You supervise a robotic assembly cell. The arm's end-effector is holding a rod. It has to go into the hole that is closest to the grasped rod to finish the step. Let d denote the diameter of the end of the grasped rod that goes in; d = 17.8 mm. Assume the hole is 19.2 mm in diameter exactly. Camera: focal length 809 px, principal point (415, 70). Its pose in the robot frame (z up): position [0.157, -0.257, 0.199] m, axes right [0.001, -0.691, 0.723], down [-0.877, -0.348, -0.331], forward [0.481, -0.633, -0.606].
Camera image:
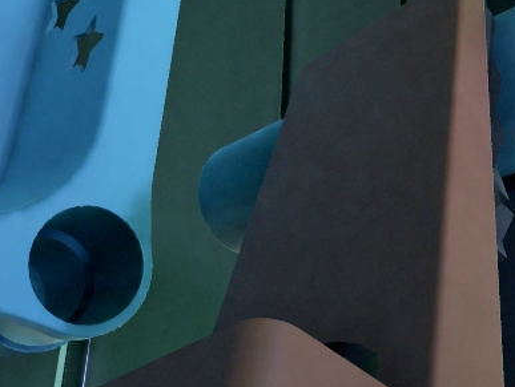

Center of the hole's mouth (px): (89, 263)
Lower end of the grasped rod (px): (238, 201)
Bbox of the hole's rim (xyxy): [29, 205, 143, 324]
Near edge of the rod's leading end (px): (198, 217)
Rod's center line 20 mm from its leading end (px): (331, 165)
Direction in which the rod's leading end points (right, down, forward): [-0.78, 0.35, 0.52]
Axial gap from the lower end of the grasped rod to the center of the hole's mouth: 25.7 mm
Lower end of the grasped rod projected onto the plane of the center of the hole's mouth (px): (153, 235)
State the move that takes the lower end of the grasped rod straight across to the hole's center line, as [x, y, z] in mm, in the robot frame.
[-7.2, 10.5, 0.0]
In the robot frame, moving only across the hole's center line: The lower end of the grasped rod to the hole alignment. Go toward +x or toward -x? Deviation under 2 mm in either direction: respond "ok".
-x
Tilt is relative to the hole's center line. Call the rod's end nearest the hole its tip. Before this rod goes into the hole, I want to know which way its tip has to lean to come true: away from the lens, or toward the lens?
Away from the lens
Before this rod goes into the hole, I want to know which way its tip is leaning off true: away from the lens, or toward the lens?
Toward the lens
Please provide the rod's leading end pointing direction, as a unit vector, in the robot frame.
[-0.06, 0.09, -0.99]
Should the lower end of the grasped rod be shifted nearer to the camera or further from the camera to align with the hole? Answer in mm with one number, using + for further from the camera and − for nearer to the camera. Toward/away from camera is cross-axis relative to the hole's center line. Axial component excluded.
-12.7
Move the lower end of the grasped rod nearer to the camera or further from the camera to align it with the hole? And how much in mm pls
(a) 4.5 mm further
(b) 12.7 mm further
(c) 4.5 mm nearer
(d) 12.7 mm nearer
d
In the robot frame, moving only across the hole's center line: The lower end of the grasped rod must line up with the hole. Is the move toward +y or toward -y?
+y
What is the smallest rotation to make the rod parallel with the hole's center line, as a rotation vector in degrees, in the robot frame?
[-5, -3, 0]
